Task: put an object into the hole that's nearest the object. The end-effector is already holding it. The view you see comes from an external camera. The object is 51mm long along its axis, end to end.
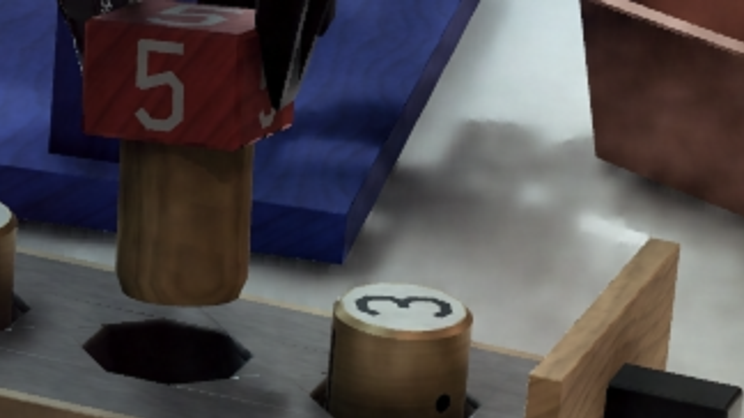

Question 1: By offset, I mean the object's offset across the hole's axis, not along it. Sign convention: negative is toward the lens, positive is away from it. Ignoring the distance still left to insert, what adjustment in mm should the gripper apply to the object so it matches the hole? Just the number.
-1.7

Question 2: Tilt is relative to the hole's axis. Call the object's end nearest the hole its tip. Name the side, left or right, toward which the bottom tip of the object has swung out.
right

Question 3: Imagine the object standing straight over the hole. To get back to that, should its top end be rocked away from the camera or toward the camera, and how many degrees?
Toward the camera, 10 degrees.

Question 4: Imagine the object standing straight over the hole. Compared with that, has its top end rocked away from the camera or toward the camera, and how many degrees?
Away from the camera, 10 degrees.

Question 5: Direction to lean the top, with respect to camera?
Toward the camera.

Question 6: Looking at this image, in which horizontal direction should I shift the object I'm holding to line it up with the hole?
To the left.

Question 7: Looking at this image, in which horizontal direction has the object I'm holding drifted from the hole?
To the right.
